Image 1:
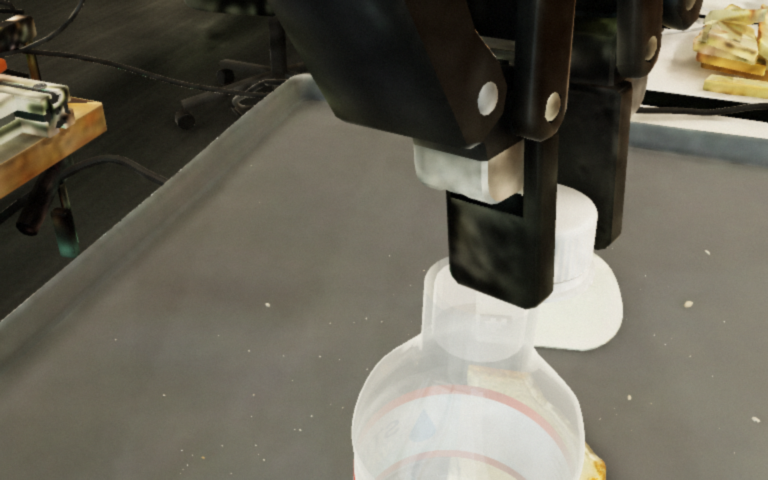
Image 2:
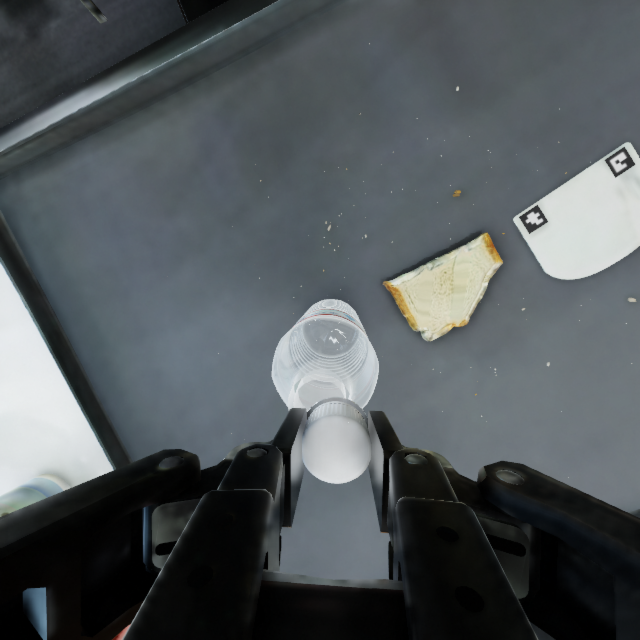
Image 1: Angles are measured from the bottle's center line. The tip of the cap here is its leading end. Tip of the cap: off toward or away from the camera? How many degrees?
Toward, 2.0°
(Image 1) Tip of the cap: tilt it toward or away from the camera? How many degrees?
Away, 2.0°
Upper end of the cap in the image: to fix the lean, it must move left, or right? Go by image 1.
right
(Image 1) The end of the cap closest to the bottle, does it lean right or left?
It leans right.
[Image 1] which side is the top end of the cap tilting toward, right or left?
left
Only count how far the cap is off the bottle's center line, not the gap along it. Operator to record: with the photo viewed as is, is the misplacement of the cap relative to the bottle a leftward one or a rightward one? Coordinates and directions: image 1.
Rightward
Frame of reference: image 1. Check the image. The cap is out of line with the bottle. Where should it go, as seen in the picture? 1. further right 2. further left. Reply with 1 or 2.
2
